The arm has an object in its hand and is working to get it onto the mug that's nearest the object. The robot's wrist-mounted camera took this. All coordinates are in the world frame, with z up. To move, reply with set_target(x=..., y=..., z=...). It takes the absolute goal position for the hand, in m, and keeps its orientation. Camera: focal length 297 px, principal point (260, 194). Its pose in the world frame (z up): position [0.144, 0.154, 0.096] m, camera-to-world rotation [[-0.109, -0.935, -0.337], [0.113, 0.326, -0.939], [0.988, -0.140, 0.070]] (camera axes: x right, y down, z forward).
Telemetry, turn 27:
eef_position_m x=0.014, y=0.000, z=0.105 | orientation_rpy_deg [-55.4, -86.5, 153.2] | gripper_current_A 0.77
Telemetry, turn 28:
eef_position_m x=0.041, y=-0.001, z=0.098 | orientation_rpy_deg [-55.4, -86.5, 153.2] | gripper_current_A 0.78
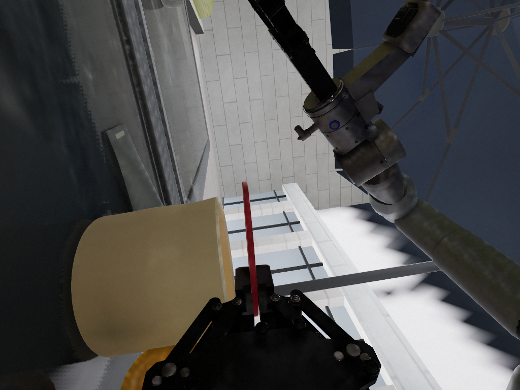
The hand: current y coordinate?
-0.001
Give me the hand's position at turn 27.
x=0.014, y=0.000, z=0.105
